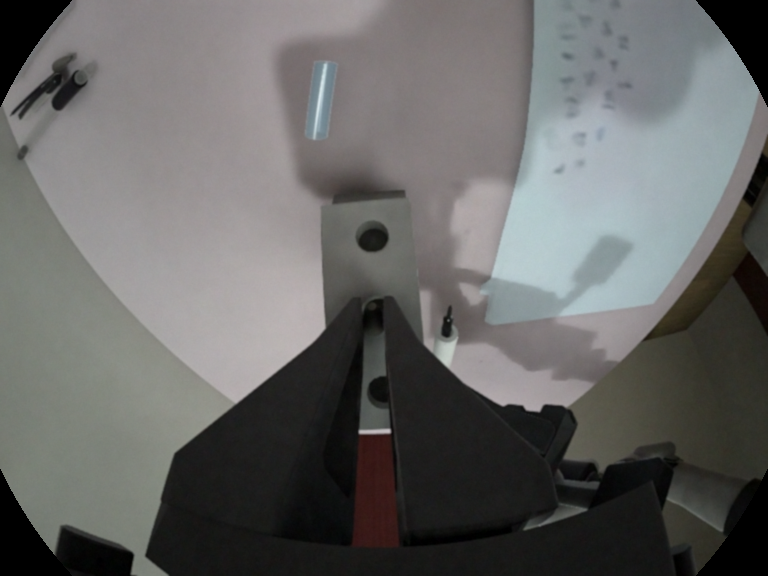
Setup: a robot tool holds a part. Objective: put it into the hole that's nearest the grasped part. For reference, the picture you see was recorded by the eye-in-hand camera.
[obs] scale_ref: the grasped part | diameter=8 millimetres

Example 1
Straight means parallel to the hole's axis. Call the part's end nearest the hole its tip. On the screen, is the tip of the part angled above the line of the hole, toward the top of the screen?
No

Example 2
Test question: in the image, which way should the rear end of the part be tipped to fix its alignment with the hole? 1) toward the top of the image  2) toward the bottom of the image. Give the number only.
2

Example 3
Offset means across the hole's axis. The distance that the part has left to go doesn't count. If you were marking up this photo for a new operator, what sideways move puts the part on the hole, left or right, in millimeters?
Right, 1 mm

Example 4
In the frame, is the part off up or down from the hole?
down
